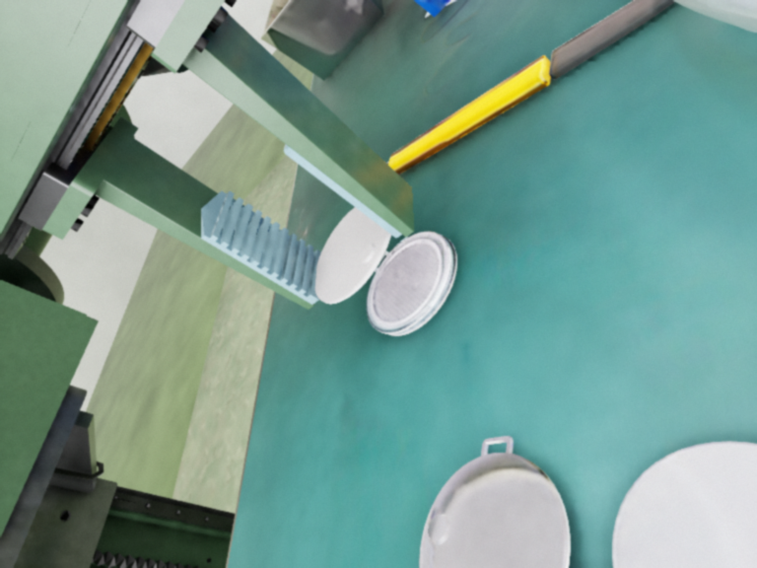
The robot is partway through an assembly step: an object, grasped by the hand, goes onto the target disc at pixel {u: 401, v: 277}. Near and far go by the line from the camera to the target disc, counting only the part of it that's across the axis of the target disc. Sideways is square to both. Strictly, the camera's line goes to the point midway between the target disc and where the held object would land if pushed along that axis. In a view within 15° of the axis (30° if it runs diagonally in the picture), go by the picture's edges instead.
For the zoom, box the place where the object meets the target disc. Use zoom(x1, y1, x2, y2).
zoom(310, 150, 520, 360)
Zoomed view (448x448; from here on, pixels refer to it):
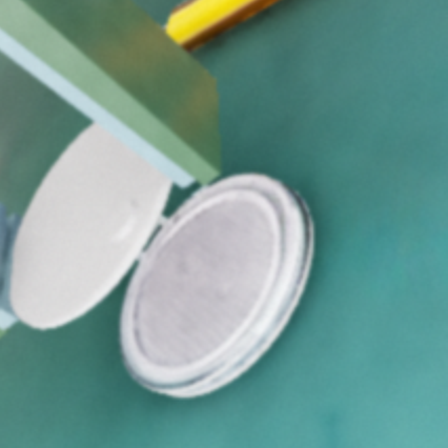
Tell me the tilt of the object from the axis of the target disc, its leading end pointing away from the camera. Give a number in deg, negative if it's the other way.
-1
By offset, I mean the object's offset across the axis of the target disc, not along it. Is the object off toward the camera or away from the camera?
away from the camera
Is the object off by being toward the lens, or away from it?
Away from the lens, 4.1 mm.
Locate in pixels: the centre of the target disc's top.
(195, 271)
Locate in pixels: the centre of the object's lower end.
(95, 203)
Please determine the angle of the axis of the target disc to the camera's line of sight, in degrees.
56
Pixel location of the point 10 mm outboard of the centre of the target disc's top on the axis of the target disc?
(154, 245)
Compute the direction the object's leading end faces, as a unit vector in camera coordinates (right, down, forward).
[0.74, 0.44, 0.51]
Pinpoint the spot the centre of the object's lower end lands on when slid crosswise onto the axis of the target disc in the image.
(103, 212)
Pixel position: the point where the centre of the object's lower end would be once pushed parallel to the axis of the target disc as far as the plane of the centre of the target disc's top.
(186, 262)
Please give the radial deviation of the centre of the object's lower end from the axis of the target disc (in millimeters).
4.1
